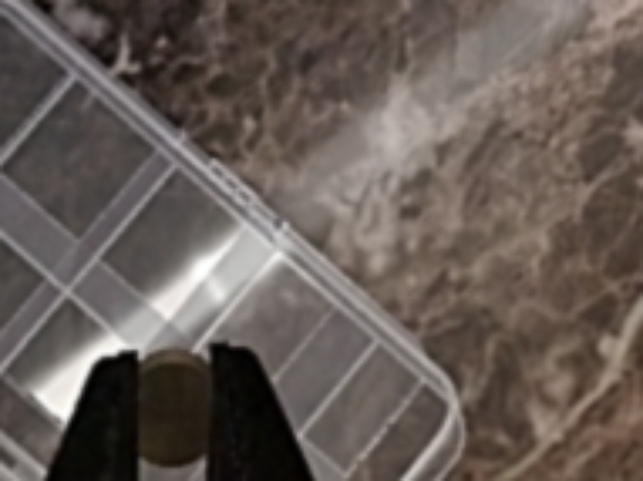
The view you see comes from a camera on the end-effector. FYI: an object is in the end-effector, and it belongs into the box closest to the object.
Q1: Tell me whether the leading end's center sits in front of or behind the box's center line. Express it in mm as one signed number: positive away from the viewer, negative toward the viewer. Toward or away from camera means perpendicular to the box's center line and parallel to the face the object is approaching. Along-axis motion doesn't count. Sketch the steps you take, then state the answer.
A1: Leading end at x=172, y=390, box at x=172, y=271
Gap along the axis ≈ 48.4 mm
Pushed straight in, it lands at x=170, y=217
Its miss has a component of 53.5 px toward the viewer
Scale that way ≈ 5.47 px/mm
Offset = 53.5 / 5.47 = 9.8 mm
Answer: -9.8
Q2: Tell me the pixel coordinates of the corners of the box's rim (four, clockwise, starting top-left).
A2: x=176, y=165, x=274, y=251, x=168, y=377, x=69, y=291
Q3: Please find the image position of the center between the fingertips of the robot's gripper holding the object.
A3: x=172, y=396
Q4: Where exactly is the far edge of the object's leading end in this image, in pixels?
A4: x=172, y=441
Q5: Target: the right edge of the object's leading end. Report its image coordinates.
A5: x=221, y=389
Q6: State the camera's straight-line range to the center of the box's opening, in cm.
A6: 15.8 cm
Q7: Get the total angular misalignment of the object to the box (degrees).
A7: 0°
